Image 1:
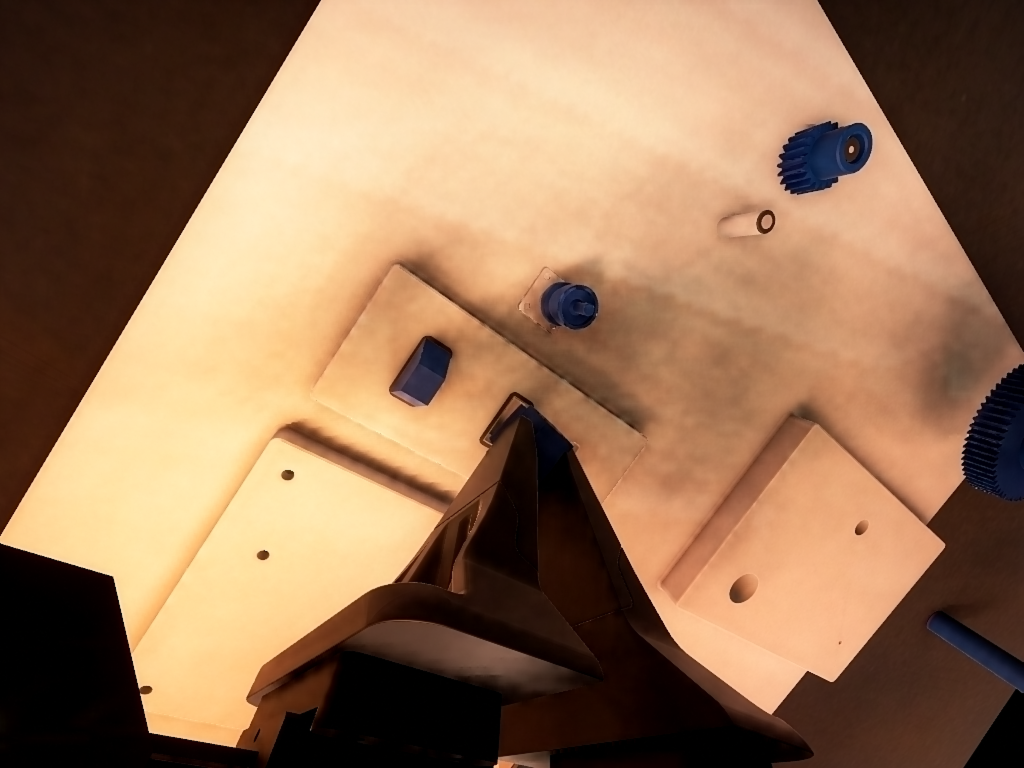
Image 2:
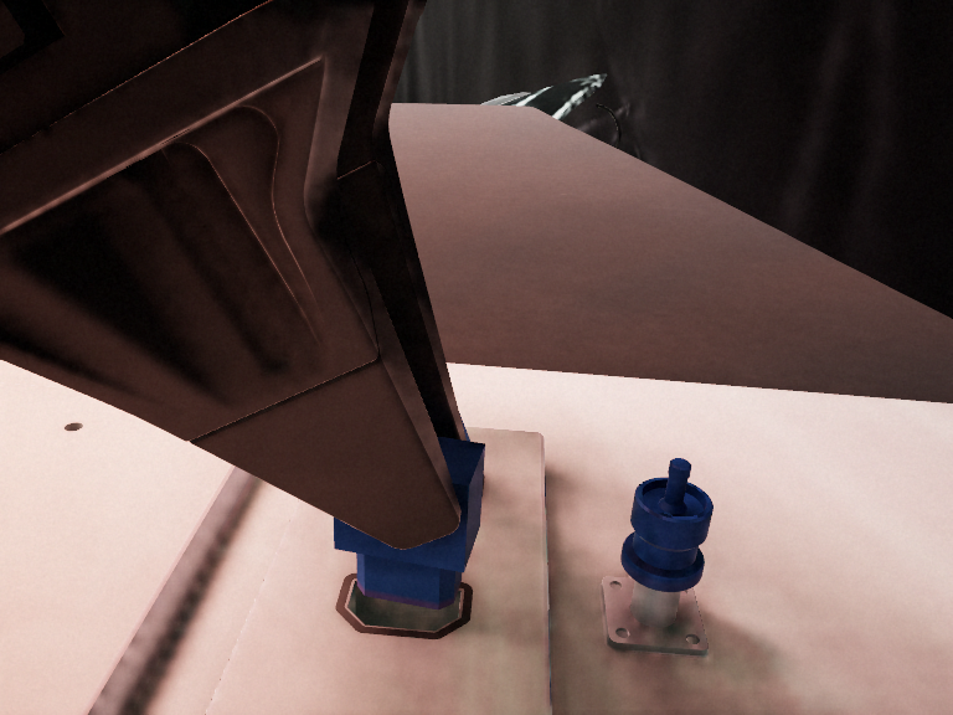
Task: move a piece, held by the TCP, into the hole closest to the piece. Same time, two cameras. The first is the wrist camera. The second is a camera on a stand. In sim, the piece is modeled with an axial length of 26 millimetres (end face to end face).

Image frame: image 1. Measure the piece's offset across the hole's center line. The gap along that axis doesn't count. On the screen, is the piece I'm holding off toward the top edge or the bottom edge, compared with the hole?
top
